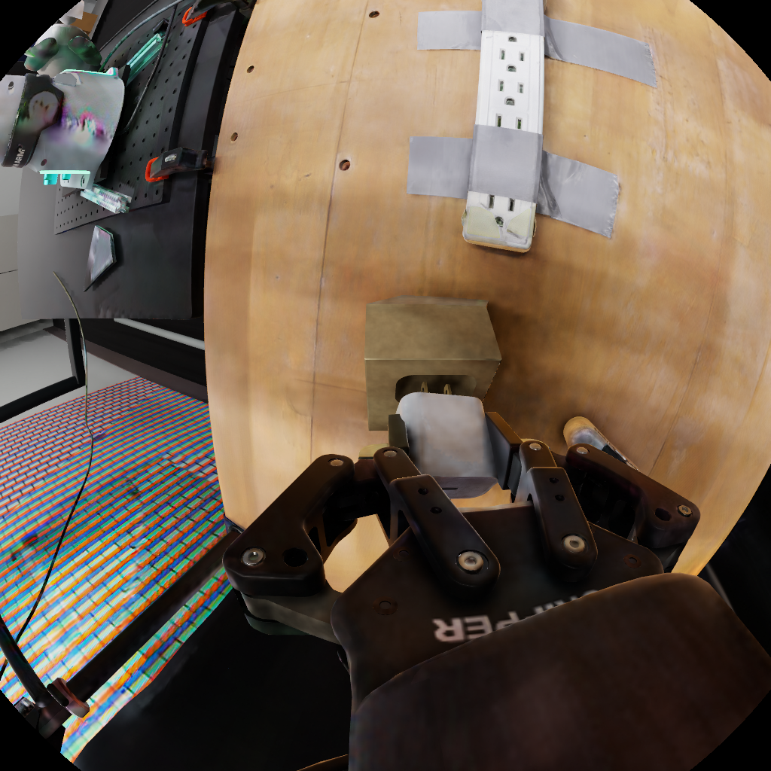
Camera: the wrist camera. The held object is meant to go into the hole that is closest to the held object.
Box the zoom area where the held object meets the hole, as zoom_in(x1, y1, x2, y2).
zoom_in(330, 340, 570, 580)
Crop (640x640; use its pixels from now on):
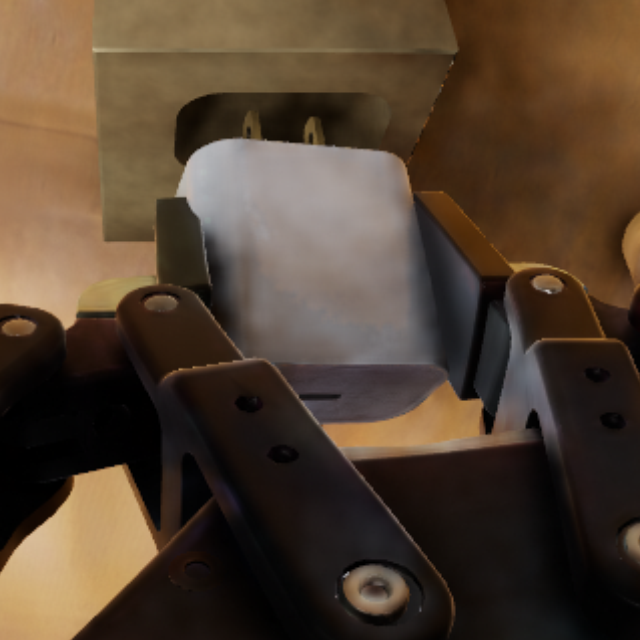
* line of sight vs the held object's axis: 52 deg

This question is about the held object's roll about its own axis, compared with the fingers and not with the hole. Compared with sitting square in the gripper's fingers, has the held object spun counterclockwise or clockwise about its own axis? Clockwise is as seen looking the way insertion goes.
clockwise

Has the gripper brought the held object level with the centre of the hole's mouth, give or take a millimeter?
yes
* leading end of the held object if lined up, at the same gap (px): (281, 136)
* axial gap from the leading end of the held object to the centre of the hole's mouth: 0.4 mm
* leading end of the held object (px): (280, 119)
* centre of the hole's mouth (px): (281, 134)
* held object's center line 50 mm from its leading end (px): (312, 354)

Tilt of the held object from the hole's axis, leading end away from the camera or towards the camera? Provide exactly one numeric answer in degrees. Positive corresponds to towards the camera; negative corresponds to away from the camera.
-3
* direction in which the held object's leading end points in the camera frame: [-0.02, -0.78, 0.62]
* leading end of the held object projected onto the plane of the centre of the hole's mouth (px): (280, 117)

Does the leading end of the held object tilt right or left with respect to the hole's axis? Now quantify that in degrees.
left, 1 deg

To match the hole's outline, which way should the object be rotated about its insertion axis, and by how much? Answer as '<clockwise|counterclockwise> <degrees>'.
counterclockwise 9

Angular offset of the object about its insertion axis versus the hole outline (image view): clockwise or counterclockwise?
clockwise

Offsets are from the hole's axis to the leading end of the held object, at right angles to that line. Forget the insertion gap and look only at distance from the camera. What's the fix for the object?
Move it away from the camera.
